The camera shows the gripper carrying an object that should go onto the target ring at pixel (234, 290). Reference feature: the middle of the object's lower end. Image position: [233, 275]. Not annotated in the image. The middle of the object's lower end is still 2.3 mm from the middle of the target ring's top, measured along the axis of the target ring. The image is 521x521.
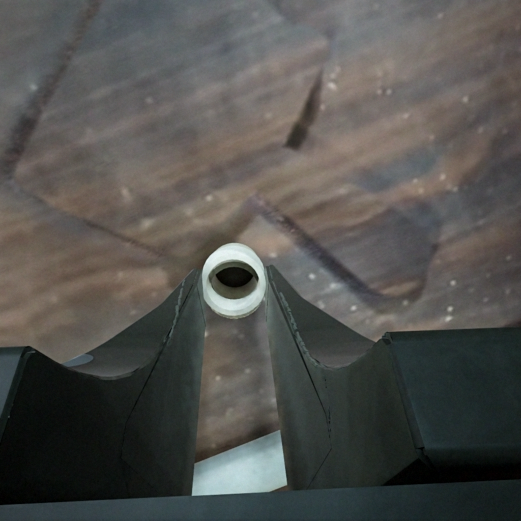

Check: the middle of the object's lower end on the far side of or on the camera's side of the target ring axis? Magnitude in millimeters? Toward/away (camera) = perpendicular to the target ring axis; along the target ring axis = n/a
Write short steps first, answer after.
Leading end at [233, 275], target ring at [234, 290]
Gap along the axis ≈ 2.3 mm
Pushed straight on, it lands at [233, 274]
Its miss has a component of 16.5 px towards the camera
Scale that way ≈ 2.75 px/mm
Offset = 16.5 / 2.75 = 6.0 mm
=> 6.0 mm to the camera's side
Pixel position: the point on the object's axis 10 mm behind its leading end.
[233, 285]
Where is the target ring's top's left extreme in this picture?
[203, 289]
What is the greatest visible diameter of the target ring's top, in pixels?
61
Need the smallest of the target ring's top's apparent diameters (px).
57
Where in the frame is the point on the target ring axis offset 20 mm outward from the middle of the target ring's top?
[233, 311]
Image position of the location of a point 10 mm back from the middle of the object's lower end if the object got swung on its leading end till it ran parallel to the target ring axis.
[233, 284]
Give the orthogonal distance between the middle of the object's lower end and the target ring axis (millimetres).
6.0
